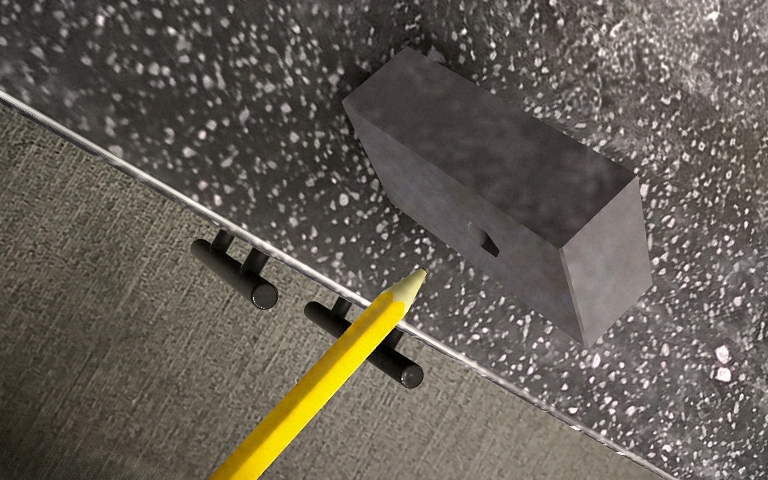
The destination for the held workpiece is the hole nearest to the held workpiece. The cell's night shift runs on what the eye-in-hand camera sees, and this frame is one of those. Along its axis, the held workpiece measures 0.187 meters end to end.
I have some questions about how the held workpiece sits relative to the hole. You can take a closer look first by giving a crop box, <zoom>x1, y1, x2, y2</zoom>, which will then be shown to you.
<zoom>320, 110, 580, 370</zoom>
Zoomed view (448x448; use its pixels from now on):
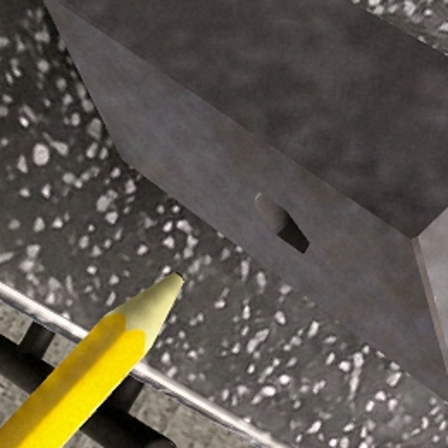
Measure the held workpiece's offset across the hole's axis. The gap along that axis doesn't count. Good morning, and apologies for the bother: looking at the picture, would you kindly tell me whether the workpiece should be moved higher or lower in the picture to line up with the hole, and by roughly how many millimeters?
Lower, by 3.9 mm
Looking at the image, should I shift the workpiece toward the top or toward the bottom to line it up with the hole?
Shift it toward the bottom of the image.
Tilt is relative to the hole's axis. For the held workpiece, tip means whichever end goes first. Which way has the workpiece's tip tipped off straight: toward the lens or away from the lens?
Away from the lens, by 10°.
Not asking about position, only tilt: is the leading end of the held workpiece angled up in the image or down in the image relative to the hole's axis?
up
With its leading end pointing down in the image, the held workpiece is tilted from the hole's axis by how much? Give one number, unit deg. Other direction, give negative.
-4
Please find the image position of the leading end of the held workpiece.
[179, 275]
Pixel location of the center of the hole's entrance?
[281, 223]
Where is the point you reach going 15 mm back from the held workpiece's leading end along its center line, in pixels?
[104, 358]
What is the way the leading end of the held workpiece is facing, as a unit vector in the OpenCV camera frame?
[0.64, -0.67, 0.37]
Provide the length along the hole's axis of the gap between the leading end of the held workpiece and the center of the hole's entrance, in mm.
14.8 mm
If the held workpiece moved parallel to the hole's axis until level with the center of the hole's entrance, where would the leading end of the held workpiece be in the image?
[261, 200]
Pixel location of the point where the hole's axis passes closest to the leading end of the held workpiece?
[199, 298]
